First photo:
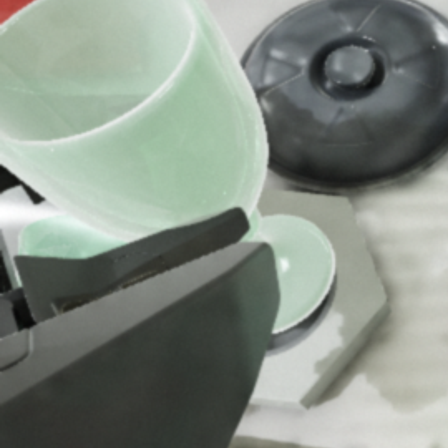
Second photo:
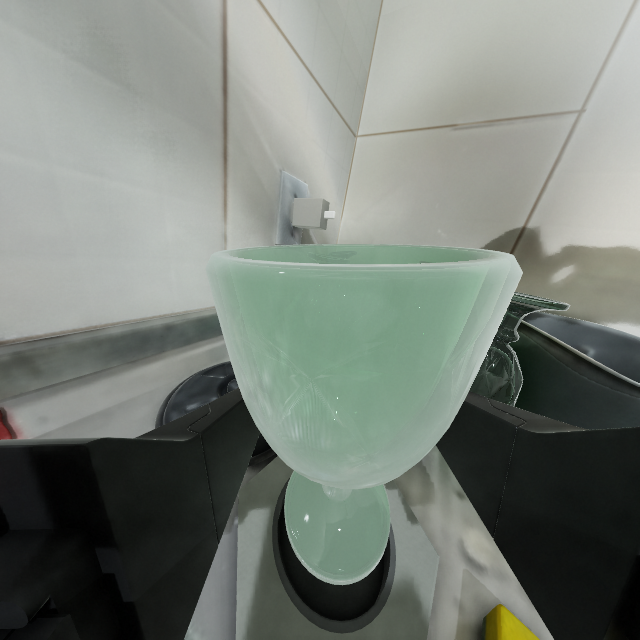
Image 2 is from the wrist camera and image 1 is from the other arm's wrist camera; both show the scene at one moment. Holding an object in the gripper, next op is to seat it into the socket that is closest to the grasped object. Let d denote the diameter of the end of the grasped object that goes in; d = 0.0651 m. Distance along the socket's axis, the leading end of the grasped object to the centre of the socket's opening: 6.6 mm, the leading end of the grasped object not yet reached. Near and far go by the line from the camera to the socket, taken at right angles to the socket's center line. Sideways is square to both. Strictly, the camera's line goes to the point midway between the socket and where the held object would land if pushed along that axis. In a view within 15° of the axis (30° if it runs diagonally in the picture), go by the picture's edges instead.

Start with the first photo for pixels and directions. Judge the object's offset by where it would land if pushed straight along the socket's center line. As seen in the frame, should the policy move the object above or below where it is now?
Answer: Below
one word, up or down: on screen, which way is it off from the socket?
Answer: up
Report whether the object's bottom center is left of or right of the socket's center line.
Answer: Right
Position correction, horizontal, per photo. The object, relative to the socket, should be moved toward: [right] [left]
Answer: Left
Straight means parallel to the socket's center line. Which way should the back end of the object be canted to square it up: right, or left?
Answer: It should be canted right.
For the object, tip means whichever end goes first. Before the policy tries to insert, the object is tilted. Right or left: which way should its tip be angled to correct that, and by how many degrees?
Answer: Left, 8 degrees
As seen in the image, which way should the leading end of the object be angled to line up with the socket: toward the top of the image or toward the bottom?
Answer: top
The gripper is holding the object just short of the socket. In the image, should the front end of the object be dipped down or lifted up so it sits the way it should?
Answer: up
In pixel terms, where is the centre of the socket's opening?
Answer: (262,286)
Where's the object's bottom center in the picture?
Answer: (271,275)
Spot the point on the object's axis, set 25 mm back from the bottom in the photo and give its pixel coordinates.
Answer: (249,250)
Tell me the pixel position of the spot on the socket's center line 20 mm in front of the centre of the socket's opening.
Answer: (249,271)
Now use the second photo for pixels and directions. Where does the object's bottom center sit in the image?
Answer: (336,501)
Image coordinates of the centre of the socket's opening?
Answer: (333,521)
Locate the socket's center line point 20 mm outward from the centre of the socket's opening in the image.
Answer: (340,502)
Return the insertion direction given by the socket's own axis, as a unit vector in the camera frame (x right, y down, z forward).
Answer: [-0.17, 0.92, 0.36]
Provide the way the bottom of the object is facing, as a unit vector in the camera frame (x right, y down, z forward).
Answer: [0.01, 0.92, 0.40]
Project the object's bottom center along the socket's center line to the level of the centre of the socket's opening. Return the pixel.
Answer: (334,507)
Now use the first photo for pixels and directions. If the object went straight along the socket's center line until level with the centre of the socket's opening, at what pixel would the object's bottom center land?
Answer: (274,280)
